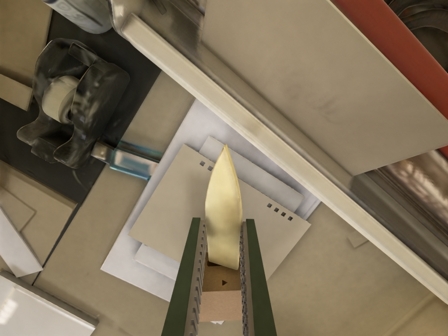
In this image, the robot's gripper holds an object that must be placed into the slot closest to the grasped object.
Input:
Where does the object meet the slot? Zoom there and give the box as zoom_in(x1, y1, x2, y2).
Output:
zoom_in(150, 150, 290, 290)
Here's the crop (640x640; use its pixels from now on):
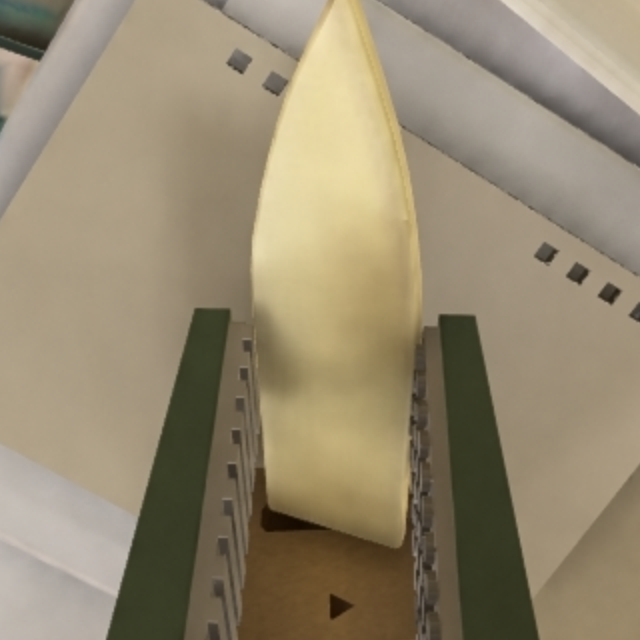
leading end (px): (335, 521)
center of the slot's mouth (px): (335, 515)
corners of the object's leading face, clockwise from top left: (274, 492), (405, 531), (400, 552), (266, 511)
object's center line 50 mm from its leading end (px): (336, 306)
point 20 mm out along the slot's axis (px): (332, 432)
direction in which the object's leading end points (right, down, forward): [0.00, 0.83, 0.56]
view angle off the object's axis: 30.9°
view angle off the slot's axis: 34.7°
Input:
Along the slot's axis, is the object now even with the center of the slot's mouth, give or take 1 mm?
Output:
yes
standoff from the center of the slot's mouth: 1 mm
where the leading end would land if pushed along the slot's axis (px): (335, 523)
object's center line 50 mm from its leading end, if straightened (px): (329, 289)
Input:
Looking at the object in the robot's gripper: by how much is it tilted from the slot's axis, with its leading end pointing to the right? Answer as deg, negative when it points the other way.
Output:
-1.0
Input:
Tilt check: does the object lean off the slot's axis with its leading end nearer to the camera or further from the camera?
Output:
further
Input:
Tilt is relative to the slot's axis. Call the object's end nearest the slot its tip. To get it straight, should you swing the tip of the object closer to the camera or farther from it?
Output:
closer
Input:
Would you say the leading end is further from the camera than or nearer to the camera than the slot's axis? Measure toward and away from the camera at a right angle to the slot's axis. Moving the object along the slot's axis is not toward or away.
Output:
nearer
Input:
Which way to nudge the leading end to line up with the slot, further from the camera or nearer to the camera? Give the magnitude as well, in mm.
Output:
further, 2 mm
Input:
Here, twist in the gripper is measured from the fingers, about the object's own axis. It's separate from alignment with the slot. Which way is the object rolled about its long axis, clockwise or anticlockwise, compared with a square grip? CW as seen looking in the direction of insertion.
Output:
clockwise
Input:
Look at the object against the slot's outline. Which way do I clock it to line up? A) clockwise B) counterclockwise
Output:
B
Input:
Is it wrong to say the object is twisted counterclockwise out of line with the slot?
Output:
Yes
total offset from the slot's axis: 2 mm
